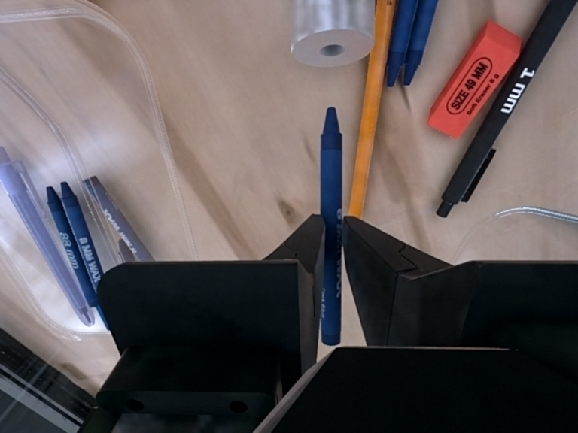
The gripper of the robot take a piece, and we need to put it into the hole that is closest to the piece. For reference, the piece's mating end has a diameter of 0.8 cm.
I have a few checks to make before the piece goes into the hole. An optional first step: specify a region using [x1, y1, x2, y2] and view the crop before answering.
[250, 20, 430, 200]
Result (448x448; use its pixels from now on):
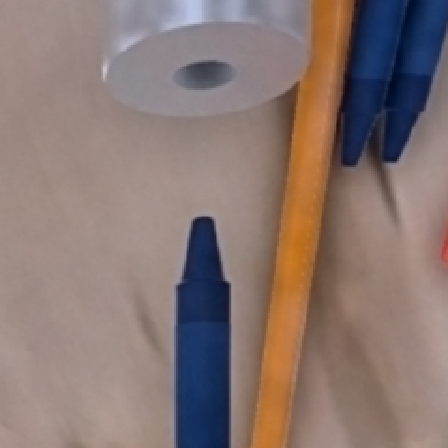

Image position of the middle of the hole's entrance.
(204, 75)

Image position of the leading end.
(202, 217)

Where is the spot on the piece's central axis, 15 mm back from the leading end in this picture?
(202, 325)

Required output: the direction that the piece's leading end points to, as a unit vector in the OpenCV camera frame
[-0.02, -0.99, -0.13]

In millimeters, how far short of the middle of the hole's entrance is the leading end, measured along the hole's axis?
19.8 mm

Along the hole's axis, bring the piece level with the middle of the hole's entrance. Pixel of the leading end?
(201, 70)

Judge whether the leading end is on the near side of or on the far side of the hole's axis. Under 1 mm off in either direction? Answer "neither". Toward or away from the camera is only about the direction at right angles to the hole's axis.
Near side

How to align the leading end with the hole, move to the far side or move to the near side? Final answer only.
Far side

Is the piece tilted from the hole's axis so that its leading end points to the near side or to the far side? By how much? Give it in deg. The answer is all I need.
1° to the near side
